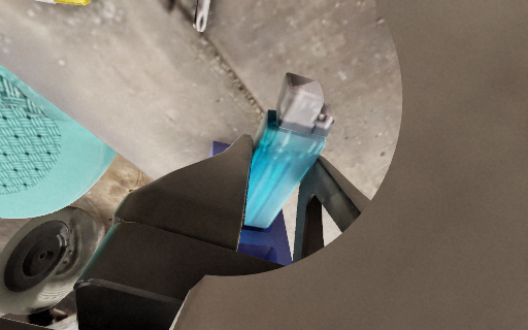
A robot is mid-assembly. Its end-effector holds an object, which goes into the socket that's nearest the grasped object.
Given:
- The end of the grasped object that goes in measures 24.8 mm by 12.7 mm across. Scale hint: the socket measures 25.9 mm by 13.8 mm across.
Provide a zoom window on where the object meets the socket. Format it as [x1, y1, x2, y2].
[170, 40, 420, 290]
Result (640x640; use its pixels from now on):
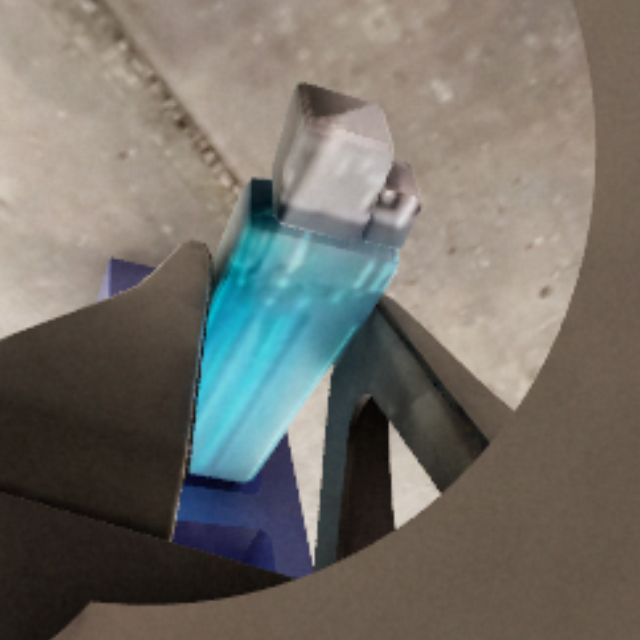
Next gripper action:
Tilt the object's tail end 9° away from the viewer, pivoting on its leading end. Turn it 2° anticlockwise, as seen from its tail end. Move the object 2 mm to the right and 1 mm away from the viewer. Then guide it straight in.
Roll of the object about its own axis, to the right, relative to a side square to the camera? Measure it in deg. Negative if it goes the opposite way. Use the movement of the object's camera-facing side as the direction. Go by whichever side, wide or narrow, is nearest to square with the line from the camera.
21
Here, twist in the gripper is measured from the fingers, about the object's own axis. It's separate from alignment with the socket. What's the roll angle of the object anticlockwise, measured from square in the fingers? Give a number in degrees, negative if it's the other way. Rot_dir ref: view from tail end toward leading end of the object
9
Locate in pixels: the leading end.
(196, 455)
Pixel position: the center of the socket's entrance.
(202, 460)
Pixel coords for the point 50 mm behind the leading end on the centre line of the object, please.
(278, 288)
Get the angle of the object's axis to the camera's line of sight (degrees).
35°
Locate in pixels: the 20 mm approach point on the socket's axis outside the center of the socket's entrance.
(236, 394)
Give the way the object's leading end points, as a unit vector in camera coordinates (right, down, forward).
[-0.30, 0.65, 0.70]
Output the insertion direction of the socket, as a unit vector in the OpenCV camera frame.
[-0.35, 0.73, 0.58]
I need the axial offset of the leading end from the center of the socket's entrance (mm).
1 mm
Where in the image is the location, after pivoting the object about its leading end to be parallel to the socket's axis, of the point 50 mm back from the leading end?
(291, 264)
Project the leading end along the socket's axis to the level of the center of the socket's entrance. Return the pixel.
(194, 459)
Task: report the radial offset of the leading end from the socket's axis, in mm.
2 mm
